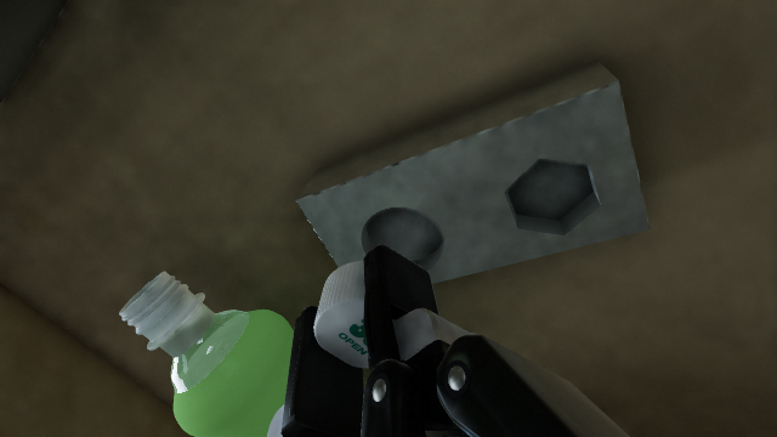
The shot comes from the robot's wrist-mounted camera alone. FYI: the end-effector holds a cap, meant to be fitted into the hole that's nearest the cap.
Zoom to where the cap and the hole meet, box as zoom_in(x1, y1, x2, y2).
zoom_in(250, 130, 500, 380)
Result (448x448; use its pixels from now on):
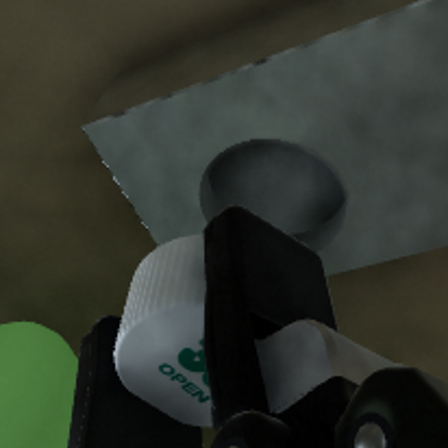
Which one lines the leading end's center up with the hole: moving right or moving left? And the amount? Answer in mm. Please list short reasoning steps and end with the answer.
Leading end at (216, 299), hole at (271, 203)
Gap along the axis ≈ 32.3 mm
Pushed straight in, it lands at (246, 193)
Its miss has a component of 26.7 px left
Scale that way ≈ 4.77 px/mm
Offset = 26.7 / 4.77 = 5.6 mm
Answer: Right, 5.6 mm
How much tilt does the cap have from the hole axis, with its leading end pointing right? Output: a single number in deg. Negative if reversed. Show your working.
Leading end at (216, 299)
10 mm back along its center line: (210, 342)
If it were straight, that would be at (204, 341)
The difference has a component of 6.0 px right
At about 6.09 px/mm, that's 6.0 / 6.09 = 1.0 mm
Its tail end leans asin(1.0 / 10) = 6° that way, so its leading end points left
Answer: -6
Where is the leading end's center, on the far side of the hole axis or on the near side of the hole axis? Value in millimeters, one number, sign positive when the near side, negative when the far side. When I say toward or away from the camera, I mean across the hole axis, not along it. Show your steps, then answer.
Leading end at (216, 299), hole at (271, 203)
Gap along the axis ≈ 32.3 mm
Pushed straight in, it lands at (246, 193)
Its miss has a component of 2.5 px to the near side
Scale that way ≈ 3.83 px/mm
Offset = 2.5 / 3.83 = 0.7 mm
Answer: 0.7
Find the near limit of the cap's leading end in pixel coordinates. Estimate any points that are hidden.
(232, 235)
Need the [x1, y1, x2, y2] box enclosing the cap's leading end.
[131, 233, 302, 358]
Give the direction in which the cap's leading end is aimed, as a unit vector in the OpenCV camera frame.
[0.07, -0.56, 0.82]
